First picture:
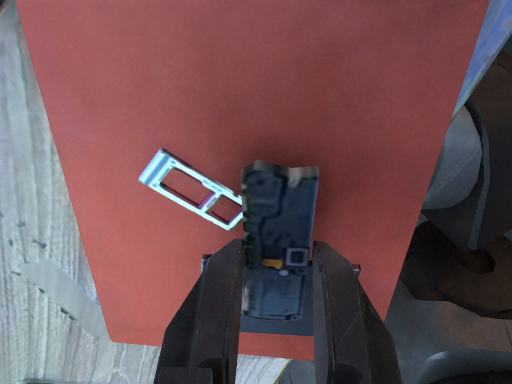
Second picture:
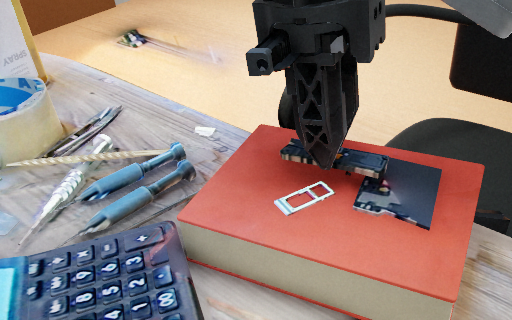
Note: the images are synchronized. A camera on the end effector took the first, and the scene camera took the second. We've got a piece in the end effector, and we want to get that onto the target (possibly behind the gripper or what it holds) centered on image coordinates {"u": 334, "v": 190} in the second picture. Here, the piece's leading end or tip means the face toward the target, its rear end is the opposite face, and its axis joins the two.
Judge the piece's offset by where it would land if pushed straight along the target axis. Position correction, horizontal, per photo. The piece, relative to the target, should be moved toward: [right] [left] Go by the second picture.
Right
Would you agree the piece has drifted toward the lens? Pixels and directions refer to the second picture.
No
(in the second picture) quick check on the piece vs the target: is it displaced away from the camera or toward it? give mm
away from the camera, 13 mm
